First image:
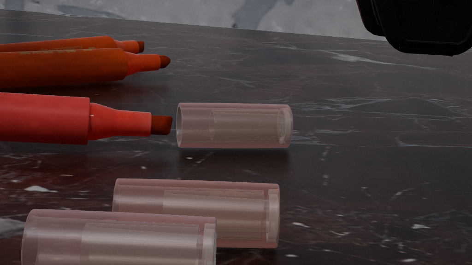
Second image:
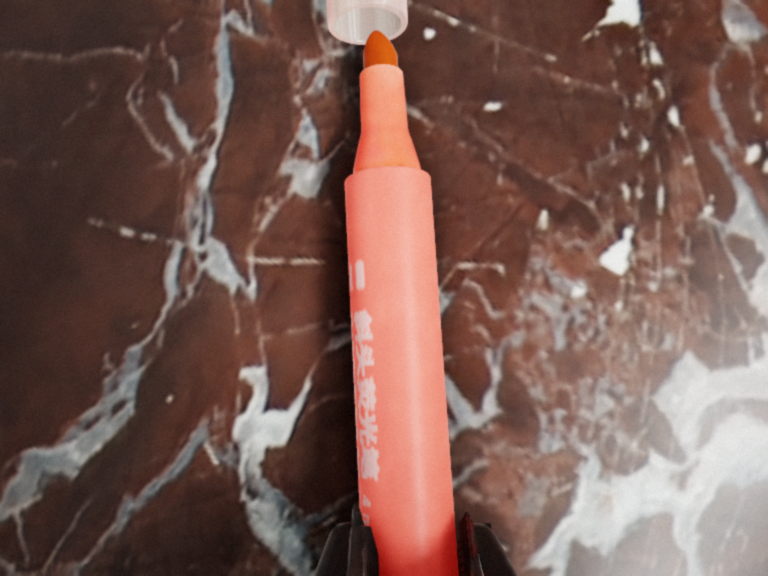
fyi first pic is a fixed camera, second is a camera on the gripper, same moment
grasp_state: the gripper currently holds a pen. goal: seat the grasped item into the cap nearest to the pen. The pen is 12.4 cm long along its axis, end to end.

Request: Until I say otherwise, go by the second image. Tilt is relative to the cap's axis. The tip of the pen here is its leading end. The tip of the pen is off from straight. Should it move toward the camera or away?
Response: toward

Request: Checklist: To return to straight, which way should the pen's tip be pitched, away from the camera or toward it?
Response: The tip should be pitched 3° toward the camera.

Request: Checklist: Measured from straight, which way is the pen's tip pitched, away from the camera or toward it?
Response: The tip is pitched 3° away from the camera.

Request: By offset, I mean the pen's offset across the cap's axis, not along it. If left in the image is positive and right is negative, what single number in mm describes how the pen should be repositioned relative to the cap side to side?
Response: +2 mm

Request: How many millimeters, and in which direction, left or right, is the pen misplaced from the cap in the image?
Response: 2 mm, right
